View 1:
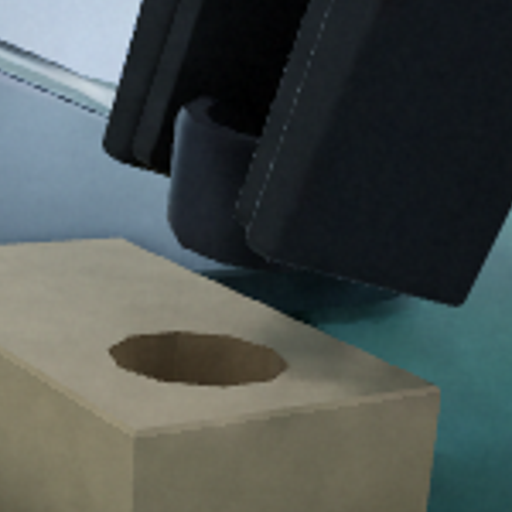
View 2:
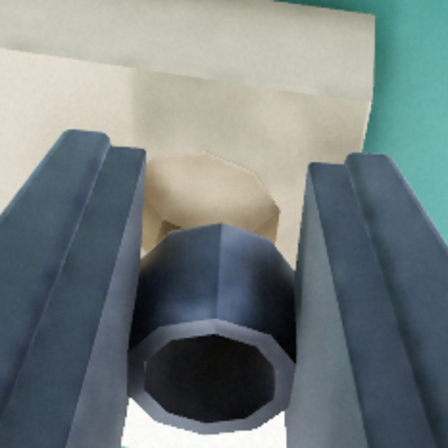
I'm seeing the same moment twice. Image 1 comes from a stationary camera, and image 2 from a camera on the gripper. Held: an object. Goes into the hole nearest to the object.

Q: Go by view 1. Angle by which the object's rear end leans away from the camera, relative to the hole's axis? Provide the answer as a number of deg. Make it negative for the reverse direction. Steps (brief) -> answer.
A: Leading end at (251, 241)
10 mm back along its center line: (266, 129)
If it were straight, that would be at (259, 126)
The difference has a component of 2.0 px closer to the camera
At about 1.85 px/mm, that's 2.0 / 1.85 = 1.1 mm
Its rear end leans asin(1.1 / 10) = 6° that way, so its leading end points farther from the camera
So: -6

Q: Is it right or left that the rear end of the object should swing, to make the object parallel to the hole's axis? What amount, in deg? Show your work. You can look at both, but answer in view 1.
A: Leading end at (251, 241)
10 mm back along its center line: (266, 129)
If it were straight, that would be at (259, 126)
The difference has a component of 7.4 px right
At about 11.61 px/mm, that's 7.4 / 11.61 = 0.6 mm
Its rear end leans asin(0.6 / 10) = 3° that way, so its leading end points left
So: left, 3°

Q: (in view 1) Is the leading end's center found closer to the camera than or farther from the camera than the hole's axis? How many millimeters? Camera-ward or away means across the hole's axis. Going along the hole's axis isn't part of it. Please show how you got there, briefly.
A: View 1: leading end at (251, 241), hole at (199, 357)
View 2: leading end at (215, 282), hole at (199, 217)
Let g be the gap along the axis, d the offset away from view 1's camera, and s the offset to the right in view 1
s ≈ 4.2 mm
In view 1 it looks 10.6 mm out along the axis: 0.96 g + 0.29 d = 10.6
In view 2 it looks 3.0 mm across the axis (right is positive): -0.9 d + 0.43 s = 3.0
Solving: g = 11.4 mm, d = -1.3 mm
So: closer, 1.3 mm

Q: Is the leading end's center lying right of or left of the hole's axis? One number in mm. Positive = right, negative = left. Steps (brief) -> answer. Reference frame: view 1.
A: Leading end at (251, 241), hole at (199, 357)
Gap along the axis ≈ 11.5 mm
Pushed straight in, it lands at (243, 365)
Its miss has a component of 44.9 px right
Scale that way ≈ 10.76 px/mm
Offset = 44.9 / 10.76 = 4.2 mm
So: 4.2
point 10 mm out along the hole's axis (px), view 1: (204, 251)
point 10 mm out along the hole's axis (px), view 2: (180, 285)
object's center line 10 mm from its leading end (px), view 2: (210, 373)
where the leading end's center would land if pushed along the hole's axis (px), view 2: (234, 202)

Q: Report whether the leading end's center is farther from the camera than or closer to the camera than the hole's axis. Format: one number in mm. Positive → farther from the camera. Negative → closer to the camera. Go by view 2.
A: -3.1

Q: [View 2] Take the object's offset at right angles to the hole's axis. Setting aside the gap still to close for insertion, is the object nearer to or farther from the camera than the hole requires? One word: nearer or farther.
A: nearer
